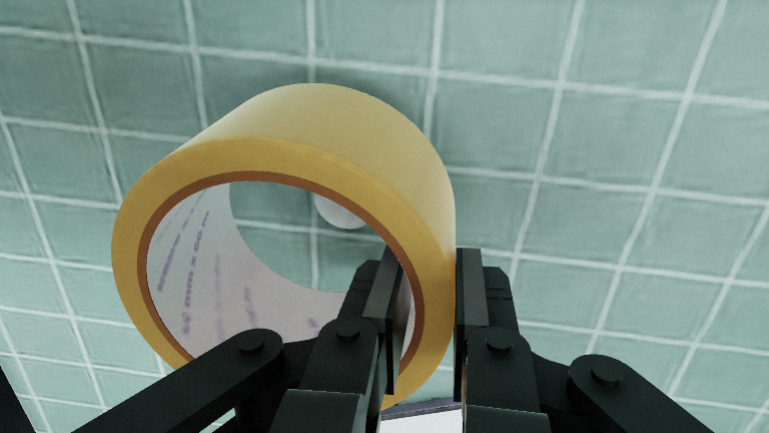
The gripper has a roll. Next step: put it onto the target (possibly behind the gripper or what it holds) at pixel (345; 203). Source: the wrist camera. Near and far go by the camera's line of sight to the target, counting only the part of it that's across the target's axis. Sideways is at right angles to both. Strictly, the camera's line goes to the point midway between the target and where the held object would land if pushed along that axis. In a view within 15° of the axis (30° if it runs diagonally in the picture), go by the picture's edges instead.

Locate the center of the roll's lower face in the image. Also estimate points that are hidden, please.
[325, 211]

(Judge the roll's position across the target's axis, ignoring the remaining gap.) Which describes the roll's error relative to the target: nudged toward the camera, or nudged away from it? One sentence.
It's nudged toward the camera.

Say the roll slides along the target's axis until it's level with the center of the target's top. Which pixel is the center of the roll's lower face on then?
[340, 180]

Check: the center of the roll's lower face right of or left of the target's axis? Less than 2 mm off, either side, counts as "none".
left

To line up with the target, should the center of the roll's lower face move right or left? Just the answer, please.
right

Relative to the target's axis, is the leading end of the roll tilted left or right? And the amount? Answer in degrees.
right, 1°

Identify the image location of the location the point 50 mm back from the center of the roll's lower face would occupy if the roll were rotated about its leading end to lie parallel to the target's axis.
[285, 298]

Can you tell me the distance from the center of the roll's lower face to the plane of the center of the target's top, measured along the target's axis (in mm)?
27.7 mm

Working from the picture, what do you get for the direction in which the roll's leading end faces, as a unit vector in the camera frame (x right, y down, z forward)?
[0.13, -0.48, 0.87]

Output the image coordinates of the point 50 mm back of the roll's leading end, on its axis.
[283, 296]
